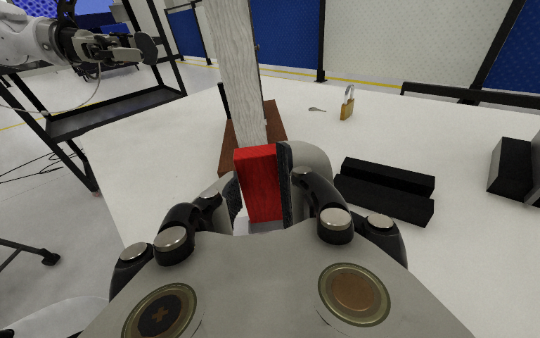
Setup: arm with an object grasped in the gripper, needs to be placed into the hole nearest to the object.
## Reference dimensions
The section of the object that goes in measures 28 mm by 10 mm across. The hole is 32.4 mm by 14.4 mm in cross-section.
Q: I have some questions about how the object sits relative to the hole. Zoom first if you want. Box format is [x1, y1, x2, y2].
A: [200, 100, 340, 240]
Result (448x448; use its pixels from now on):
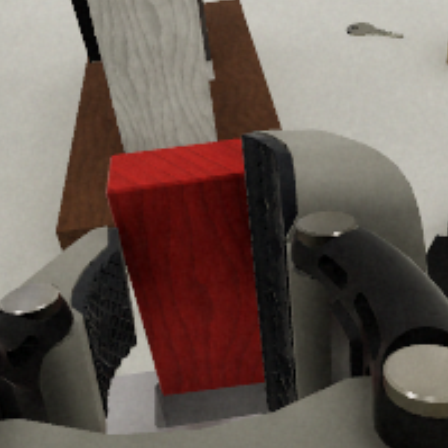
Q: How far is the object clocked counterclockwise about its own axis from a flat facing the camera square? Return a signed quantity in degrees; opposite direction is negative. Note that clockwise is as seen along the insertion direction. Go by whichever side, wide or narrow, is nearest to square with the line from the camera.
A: -4
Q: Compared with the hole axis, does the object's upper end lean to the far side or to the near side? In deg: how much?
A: 1 degree to the far side
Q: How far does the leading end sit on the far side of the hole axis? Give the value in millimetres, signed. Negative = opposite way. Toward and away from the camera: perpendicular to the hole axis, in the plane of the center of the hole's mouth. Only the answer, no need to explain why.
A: 2.7
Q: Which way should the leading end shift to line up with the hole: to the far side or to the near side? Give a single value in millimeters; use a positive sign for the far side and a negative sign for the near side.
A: -2.7
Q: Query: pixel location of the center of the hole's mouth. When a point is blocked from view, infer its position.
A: (216, 396)
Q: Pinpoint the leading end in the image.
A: (215, 382)
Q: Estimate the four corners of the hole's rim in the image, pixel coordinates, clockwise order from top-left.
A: (154, 383), (272, 365), (281, 410), (155, 429)
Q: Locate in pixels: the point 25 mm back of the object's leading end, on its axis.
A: (203, 315)
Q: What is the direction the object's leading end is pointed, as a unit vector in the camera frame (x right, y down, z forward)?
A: [0.11, 0.80, 0.60]
